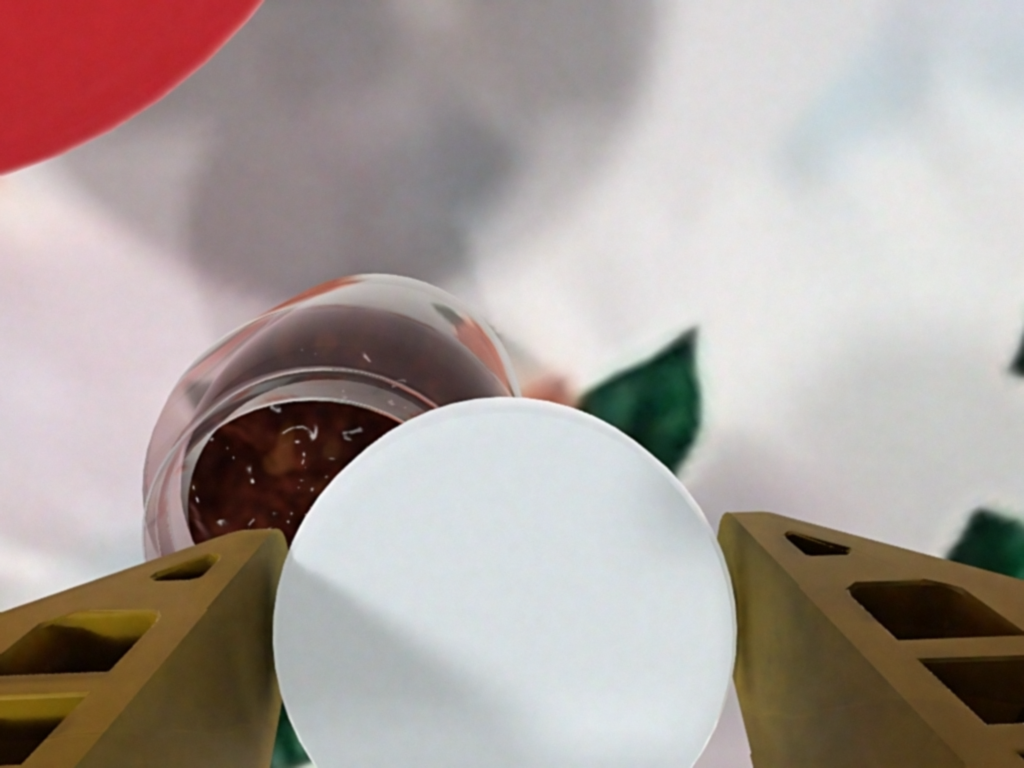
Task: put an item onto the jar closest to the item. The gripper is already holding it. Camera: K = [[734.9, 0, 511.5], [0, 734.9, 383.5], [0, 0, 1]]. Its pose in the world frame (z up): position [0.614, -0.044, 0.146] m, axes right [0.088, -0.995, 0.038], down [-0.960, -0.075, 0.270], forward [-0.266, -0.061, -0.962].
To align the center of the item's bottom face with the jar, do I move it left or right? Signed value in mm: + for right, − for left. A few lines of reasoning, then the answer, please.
Leading end at (505, 607), jar at (320, 556)
Gap along the axis ≈ 9.6 mm
Pushed straight on, it lands at (503, 570)
Its miss has a component of 182.5 px right
Scale that way ≈ 6.9 px/mm
Offset = 182.5 / 6.9 = 26.4 mm
Final answer: -26.4

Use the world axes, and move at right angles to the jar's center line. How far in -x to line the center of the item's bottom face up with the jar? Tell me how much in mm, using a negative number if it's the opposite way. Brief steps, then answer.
Move right ≈ -26.5 mm, along [-0.11, -0.99, 0.00]
Move away from the camera ≈ 2.4 mm, along [-0.99, 0.11, 0.00]
x: -26.5 × -0.11 + 2.4 × -0.99 = 0.5 mm
Final answer: -0.5

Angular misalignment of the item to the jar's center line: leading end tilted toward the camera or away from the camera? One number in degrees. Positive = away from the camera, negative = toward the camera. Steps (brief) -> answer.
If it were straight, the item would be seen about 33° from end-on
It's seen about 19° from end-on
Its back end leans 33 - 19 = 14° toward the camera, so its leading end points away from the camera
Final answer: 14

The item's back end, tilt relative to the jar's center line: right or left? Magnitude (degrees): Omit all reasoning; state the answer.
4° left

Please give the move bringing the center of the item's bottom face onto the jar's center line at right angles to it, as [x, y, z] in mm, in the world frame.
[0.5, 26.6, 0.0]

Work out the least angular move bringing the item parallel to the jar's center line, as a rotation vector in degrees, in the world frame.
[2, -14, 0]

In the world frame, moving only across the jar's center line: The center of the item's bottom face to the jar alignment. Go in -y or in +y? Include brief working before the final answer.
Move right ≈ -26.5 mm, along [-0.11, -0.99, 0.00]
Move away from the camera ≈ 2.4 mm, along [-0.99, 0.11, 0.00]
y: -26.5 × -0.99 + 2.4 × 0.11 = 26.5 mm
Final answer: +y

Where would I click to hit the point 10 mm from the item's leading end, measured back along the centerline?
(506, 635)

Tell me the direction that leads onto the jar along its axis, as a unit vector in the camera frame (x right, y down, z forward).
[-0.04, -0.27, 0.96]

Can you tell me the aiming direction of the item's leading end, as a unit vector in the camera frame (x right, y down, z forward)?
[-0.02, -0.03, 1.00]

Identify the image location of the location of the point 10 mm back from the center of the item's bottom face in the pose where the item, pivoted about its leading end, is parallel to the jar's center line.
(507, 654)
